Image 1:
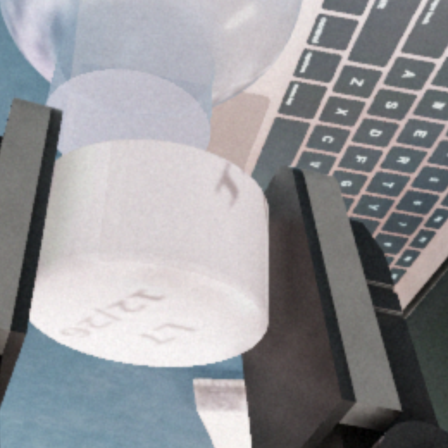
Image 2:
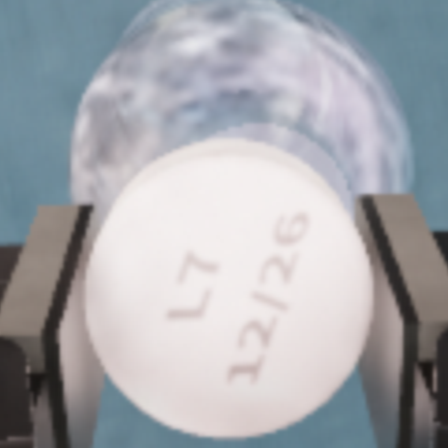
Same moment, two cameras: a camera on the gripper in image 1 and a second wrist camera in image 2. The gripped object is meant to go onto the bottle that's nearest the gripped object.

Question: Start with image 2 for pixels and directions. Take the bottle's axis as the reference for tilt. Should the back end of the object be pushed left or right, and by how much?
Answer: Right, 2°
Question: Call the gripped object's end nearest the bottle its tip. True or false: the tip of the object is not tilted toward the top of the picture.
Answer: True
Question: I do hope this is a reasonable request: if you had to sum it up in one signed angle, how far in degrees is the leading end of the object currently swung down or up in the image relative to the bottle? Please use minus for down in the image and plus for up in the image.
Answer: -4°
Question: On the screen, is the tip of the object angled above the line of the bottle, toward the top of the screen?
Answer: No
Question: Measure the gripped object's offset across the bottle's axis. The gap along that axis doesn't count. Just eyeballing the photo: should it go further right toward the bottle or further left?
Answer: It should go further right.
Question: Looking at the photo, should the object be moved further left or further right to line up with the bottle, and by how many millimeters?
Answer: Further right, 4.7 mm
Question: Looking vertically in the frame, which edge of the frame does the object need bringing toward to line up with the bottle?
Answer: The top edge
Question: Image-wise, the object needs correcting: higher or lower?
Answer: Higher
